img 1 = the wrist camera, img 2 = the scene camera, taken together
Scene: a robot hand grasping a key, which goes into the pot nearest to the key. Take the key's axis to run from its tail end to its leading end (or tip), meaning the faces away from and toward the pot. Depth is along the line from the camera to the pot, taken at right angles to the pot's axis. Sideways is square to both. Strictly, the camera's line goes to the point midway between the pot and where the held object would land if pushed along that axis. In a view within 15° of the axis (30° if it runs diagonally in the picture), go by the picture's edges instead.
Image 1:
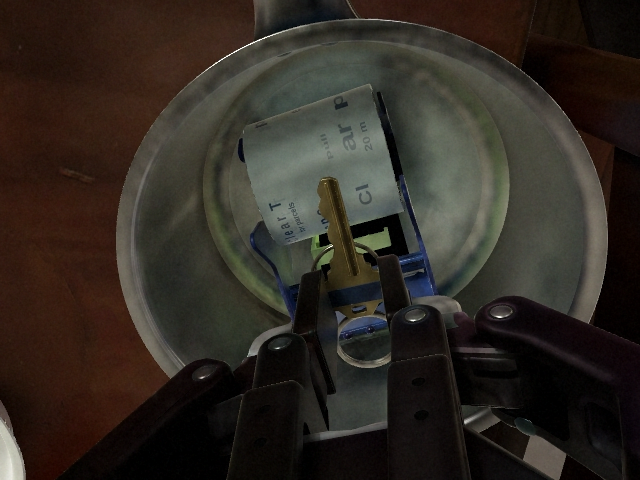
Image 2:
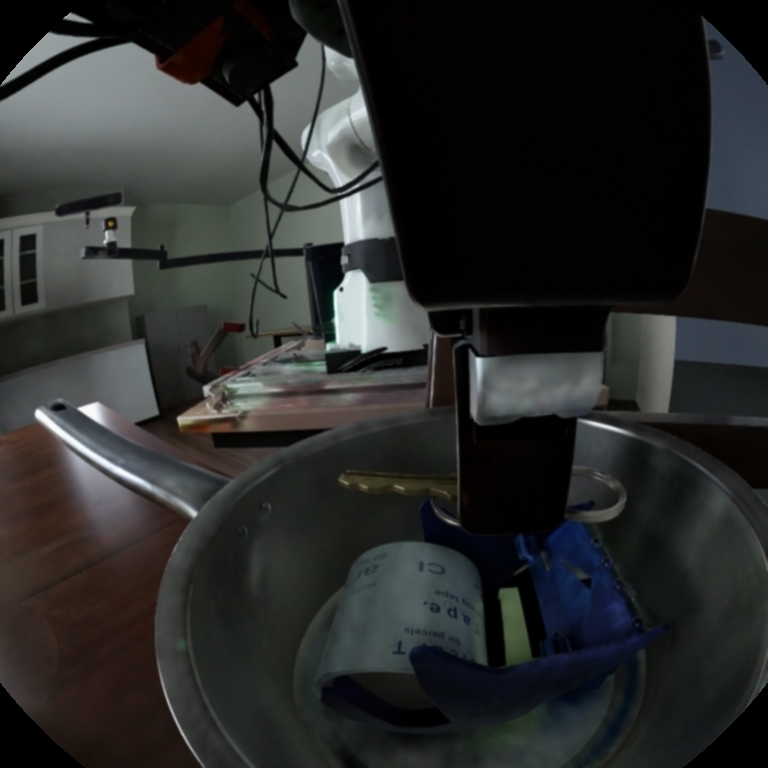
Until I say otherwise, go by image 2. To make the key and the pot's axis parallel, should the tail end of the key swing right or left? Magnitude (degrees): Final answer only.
2.8 degrees left

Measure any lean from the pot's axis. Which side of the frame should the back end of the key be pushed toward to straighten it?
Left

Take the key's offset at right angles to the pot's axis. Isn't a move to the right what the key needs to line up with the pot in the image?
No

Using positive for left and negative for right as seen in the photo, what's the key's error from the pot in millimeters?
-9 mm
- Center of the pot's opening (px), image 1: [356, 277]
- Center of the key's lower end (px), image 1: [358, 305]
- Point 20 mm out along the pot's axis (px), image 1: [357, 310]
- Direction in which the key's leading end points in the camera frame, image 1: [0.02, -0.45, 0.89]
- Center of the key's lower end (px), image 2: [532, 501]
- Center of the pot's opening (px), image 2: [493, 503]
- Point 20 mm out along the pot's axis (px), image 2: [496, 426]
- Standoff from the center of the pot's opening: 1 mm
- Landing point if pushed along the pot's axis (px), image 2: [531, 505]
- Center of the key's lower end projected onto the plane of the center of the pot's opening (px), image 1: [358, 303]
